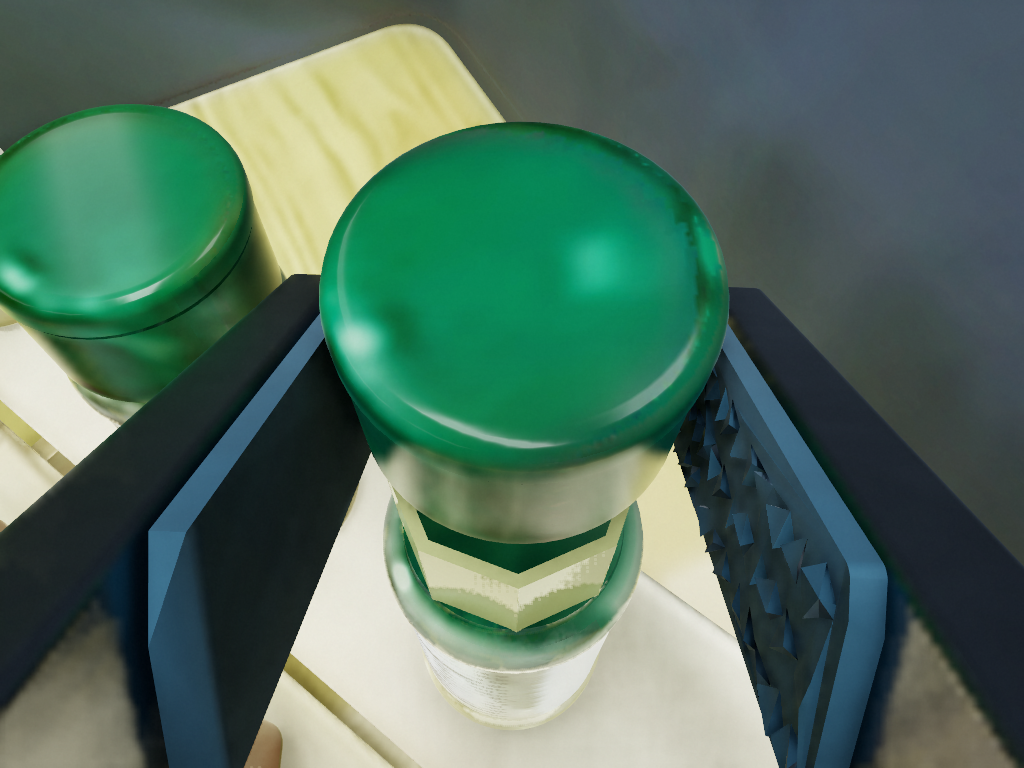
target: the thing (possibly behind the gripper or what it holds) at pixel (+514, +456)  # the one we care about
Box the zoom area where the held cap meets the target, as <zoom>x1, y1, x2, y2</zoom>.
<zoom>260, 170, 810, 720</zoom>
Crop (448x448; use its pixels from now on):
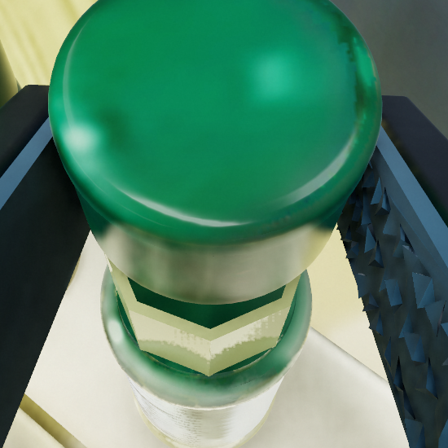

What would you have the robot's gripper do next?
Move the held cap 6 mm nearer to the camera. Then push it straight on.
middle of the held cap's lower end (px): (211,179)
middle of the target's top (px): (207,233)
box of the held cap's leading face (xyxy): [82, 73, 340, 305]
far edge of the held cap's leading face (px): (213,72)
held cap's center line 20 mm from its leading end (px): (215,96)
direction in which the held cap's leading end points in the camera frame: [-0.01, 0.45, 0.89]
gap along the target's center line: 4 mm
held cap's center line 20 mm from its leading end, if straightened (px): (213,92)
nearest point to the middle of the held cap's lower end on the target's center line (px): (207,221)
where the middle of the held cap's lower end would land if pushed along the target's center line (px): (211,192)
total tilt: 1.6°
